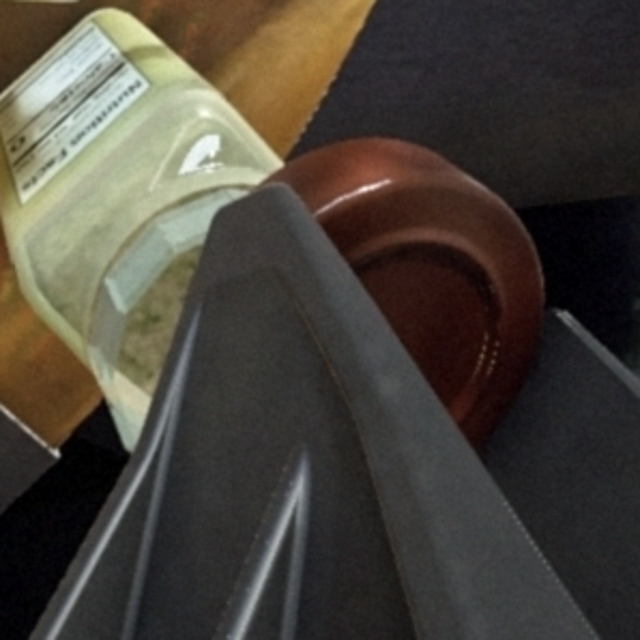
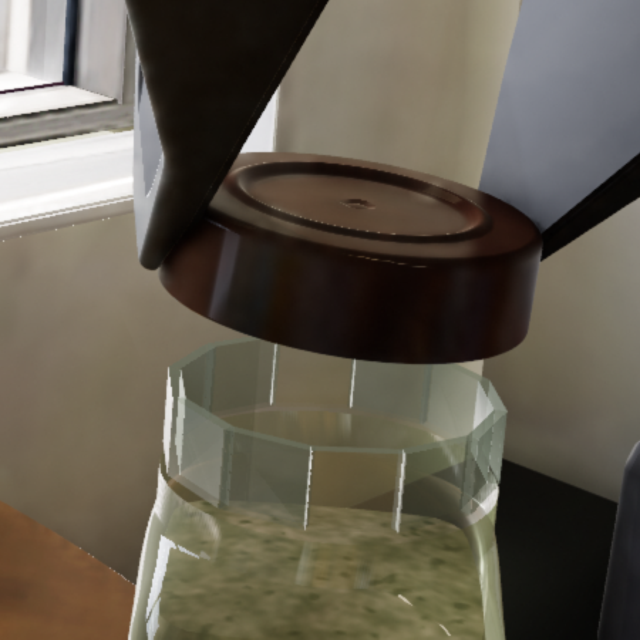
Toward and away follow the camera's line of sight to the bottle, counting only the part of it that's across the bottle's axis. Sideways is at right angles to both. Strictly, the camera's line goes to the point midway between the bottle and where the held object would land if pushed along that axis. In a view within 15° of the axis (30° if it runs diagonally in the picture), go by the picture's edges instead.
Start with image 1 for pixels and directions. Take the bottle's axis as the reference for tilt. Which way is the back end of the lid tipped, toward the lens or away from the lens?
Away from the lens

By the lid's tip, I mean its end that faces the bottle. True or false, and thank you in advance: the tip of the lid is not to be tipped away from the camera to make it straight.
False

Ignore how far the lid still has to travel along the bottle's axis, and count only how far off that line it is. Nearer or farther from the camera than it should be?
nearer

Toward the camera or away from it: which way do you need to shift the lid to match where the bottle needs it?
Away

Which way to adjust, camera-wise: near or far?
Far.

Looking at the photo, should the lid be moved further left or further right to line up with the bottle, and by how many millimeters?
Further left, 14 mm
